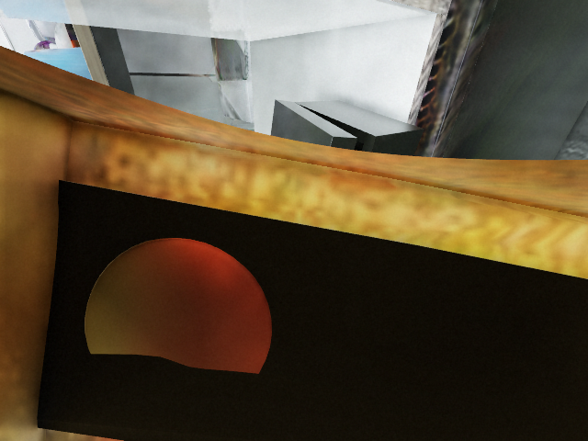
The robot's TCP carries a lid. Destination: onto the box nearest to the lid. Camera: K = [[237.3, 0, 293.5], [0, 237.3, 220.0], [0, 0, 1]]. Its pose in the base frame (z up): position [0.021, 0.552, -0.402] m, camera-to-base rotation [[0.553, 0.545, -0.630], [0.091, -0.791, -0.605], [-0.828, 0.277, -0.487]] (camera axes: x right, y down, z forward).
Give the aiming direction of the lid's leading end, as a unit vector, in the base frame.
[0.16, -0.10, -0.98]

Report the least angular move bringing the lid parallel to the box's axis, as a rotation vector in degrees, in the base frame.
[6, 9, 0]

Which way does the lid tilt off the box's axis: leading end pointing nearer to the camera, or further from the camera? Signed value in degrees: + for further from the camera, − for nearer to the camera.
-5

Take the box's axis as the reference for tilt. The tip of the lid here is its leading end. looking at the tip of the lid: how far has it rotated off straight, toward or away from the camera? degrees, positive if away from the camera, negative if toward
-5°

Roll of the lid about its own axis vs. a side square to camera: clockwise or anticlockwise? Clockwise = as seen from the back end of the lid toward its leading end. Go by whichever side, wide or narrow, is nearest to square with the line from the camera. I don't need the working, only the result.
clockwise
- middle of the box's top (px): (318, 173)
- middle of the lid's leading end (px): (306, 175)
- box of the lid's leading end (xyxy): [277, 101, 357, 253]
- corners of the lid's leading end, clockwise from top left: (293, 101), (357, 138), (319, 253), (277, 195)
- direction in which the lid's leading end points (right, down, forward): [0.89, -0.11, 0.44]
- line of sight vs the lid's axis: 60 degrees
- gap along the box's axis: 13.2 mm
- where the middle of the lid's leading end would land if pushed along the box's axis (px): (317, 172)
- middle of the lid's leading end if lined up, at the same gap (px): (307, 176)
